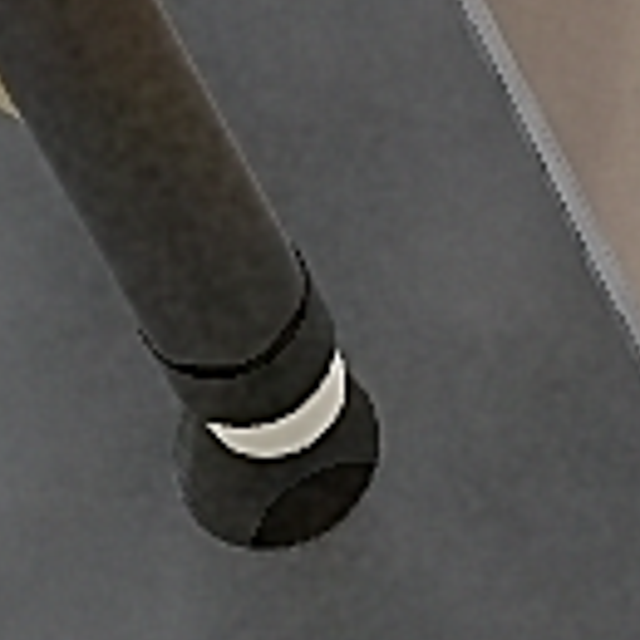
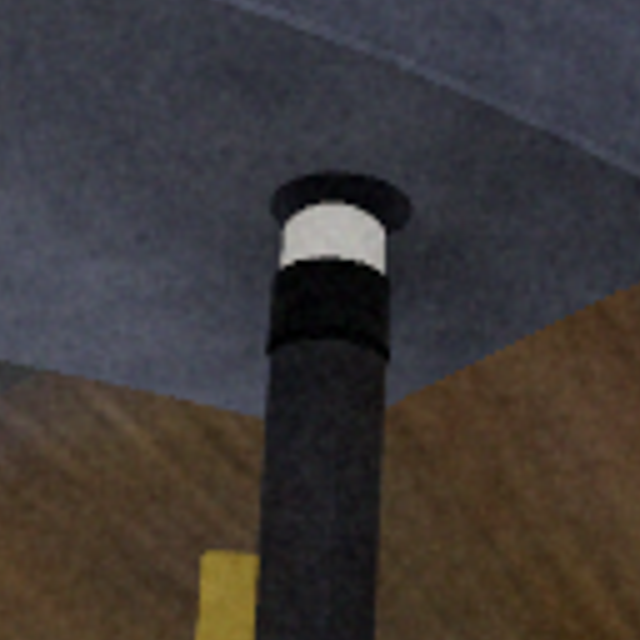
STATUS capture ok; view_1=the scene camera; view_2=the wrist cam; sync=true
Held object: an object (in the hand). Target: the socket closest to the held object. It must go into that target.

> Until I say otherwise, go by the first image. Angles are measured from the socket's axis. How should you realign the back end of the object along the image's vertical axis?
Tilt it down
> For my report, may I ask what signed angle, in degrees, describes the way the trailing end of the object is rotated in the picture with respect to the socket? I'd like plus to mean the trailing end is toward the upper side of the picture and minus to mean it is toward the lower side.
+2°
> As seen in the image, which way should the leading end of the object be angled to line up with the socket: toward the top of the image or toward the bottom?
top
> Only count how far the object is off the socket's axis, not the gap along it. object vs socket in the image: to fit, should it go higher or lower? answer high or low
low
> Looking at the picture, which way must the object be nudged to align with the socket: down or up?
Down
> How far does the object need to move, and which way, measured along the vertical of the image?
1.5 mm toward the bottom
